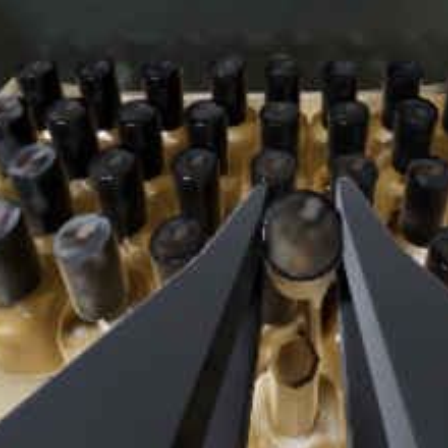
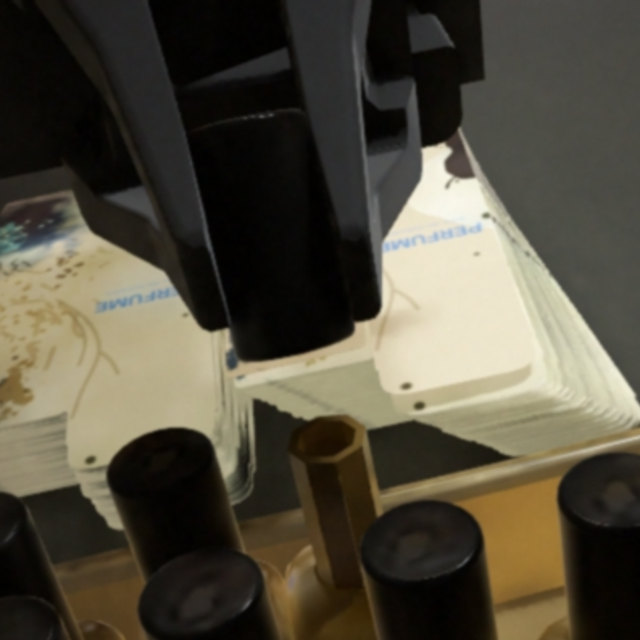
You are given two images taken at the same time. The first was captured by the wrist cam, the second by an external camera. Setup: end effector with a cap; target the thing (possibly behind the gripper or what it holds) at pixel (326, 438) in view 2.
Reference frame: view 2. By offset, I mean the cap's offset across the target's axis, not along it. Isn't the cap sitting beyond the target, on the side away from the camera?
No

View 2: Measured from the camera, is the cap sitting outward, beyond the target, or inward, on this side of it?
Inward

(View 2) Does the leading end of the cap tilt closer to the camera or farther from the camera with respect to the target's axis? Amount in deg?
25° closer

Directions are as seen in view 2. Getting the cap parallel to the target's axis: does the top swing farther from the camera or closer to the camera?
Closer
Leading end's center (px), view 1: (301, 260)
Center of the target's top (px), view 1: (294, 360)
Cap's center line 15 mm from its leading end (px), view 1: (302, 247)
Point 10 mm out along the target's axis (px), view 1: (294, 336)
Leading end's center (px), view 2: (297, 348)
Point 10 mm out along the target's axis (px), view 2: (314, 383)
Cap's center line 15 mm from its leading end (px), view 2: (269, 234)
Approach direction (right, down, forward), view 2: [0.13, 0.84, 0.53]
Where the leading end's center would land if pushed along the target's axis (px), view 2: (328, 482)
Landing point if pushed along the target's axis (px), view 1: (300, 316)
